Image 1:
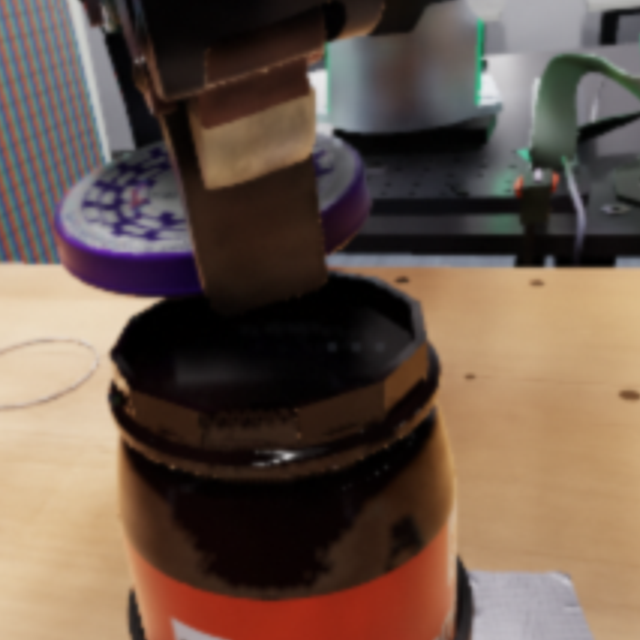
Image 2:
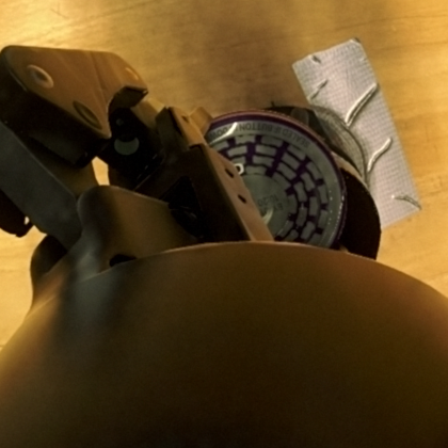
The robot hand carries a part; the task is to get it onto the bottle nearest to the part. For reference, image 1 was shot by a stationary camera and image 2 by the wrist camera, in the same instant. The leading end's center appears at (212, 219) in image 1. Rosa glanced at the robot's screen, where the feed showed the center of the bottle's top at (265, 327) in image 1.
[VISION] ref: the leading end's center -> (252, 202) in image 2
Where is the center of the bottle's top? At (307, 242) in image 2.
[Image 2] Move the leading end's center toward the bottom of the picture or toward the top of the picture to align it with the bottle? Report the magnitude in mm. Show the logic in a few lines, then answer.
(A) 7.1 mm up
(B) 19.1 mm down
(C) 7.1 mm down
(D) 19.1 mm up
Leading end at (252, 202), bottle at (307, 242)
Gap along the axis ≈ 13.8 mm
Pushed straight on, it lands at (252, 195)
Its miss has a component of 47.4 px toward the top of the picture
Scale that way ≈ 2.48 px/mm
Offset = 47.4 / 2.48 = 19.1 mm
Answer: B

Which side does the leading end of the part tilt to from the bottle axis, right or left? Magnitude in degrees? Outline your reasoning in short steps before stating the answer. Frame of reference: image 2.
Leading end at (252, 202)
10 mm back along its center line: (253, 210)
If it were straight, that would be at (252, 207)
The difference has a component of 0.9 px right
At about 2.93 px/mm, that's 0.9 / 2.93 = 0.3 mm
Its rear end leans asin(0.3 / 10) = 2° that way, so its leading end points left
Answer: left, 2°

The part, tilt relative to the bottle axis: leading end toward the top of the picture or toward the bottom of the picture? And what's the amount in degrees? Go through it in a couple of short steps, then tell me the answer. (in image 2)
Leading end at (252, 202)
10 mm back along its center line: (253, 210)
If it were straight, that would be at (252, 207)
The difference has a component of 3.0 px toward the bottom of the picture
At about 2.86 px/mm, that's 3.0 / 2.86 = 1.0 mm
Its rear end leans asin(1.0 / 10) = 6° that way, so its leading end points toward the top of the picture
Answer: up, 6°

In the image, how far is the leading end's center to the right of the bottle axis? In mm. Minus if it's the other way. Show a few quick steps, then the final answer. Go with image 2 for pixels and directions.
Leading end at (252, 202), bottle at (307, 242)
Gap along the axis ≈ 13.8 mm
Pushed straight on, it lands at (252, 195)
Its miss has a component of 55.6 px left
Scale that way ≈ 2.56 px/mm
Offset = 55.6 / 2.56 = 21.7 mm
Answer: -21.7
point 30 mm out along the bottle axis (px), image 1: (247, 171)
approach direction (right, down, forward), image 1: [0.13, 0.87, 0.48]
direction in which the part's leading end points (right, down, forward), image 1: [0.16, 0.81, 0.57]
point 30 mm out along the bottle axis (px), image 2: (316, 266)
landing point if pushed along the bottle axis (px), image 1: (220, 278)

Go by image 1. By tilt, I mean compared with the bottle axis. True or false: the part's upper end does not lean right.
true

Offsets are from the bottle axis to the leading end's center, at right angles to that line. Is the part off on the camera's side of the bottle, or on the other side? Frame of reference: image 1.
the other side

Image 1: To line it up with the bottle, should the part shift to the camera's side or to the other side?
the camera's side
